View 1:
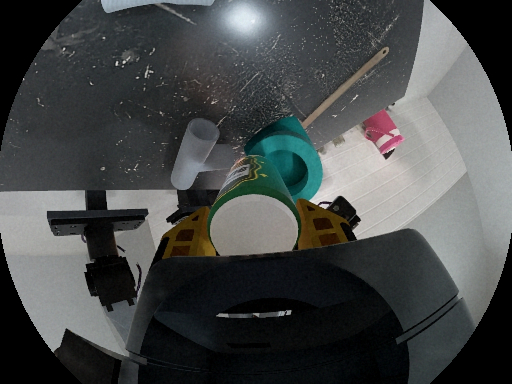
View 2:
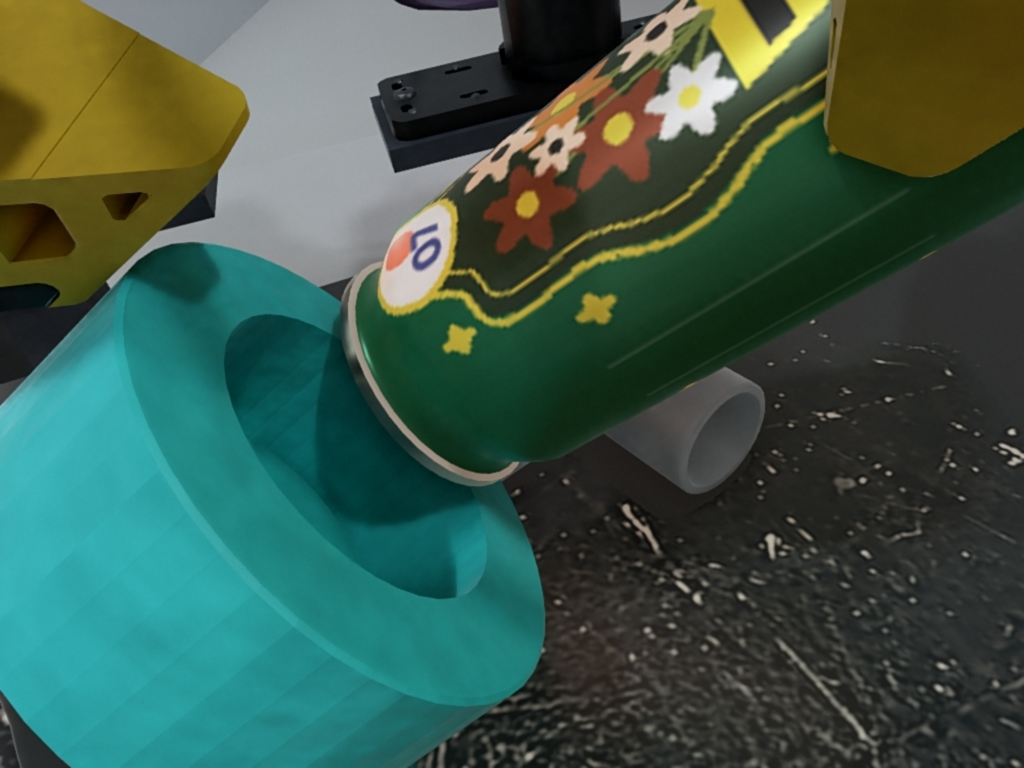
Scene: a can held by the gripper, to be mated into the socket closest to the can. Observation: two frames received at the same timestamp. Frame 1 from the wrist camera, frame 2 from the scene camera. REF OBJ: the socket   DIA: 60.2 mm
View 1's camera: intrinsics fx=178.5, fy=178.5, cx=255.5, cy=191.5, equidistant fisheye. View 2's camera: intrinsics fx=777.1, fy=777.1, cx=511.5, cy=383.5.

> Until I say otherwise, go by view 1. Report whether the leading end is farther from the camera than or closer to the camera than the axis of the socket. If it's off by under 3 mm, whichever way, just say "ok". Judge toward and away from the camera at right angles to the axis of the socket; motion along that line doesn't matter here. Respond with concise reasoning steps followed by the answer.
View 1: leading end at (254, 177), socket at (282, 174)
View 2: leading end at (436, 373), socket at (369, 447)
Let g be the gap along the axis, d the offset away from view 1's camera, and s the offset to the right in view 1
s ≈ -30.2 mm
In view 1 it looks 9.8 mm out along the axis: 0.37 g + 0.91 d + 0.18 s = 9.8
In view 2 it looks 20.6 mm out along the axis: 0.9 g + 0.15 d - 0.41 s = 20.6
Solving: g = 6.8 mm, d = 14.0 mm
So: Farther

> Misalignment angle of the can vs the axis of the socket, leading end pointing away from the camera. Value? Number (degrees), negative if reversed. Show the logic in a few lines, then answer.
If it were straight, the can would be seen about 26° from end-on
It's seen about 16° from end-on
Its rear end leans 26 - 16 = 10° closer to the camera, so its leading end points farther from the camera
So: 10

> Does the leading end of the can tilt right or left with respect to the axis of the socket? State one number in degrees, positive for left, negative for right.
10

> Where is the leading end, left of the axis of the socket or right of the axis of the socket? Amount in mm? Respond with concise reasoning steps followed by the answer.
Leading end at (254, 177), socket at (282, 174)
Gap along the axis ≈ 7.0 mm
Pushed straight in, it lands at (255, 174)
Its miss has a component of 25.4 px left
Scale that way ≈ 0.84 px/mm
Offset = 25.4 / 0.84 = 30.2 mm
So: Left, 30.2 mm
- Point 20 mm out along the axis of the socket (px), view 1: (281, 181)
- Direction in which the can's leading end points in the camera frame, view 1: [-0.01, -0.36, 0.93]
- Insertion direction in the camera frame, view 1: [0.22, -0.45, 0.87]
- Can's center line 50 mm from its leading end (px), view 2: (628, 243)
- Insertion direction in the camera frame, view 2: [-0.74, 0.62, 0.25]
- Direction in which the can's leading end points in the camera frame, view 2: [-0.75, 0.47, 0.46]
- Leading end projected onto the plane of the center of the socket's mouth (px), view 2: (412, 393)

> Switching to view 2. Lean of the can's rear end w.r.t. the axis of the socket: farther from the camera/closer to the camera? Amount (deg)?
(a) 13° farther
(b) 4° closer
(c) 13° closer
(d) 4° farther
c

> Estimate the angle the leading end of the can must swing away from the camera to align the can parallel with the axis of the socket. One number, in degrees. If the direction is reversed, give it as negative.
-13
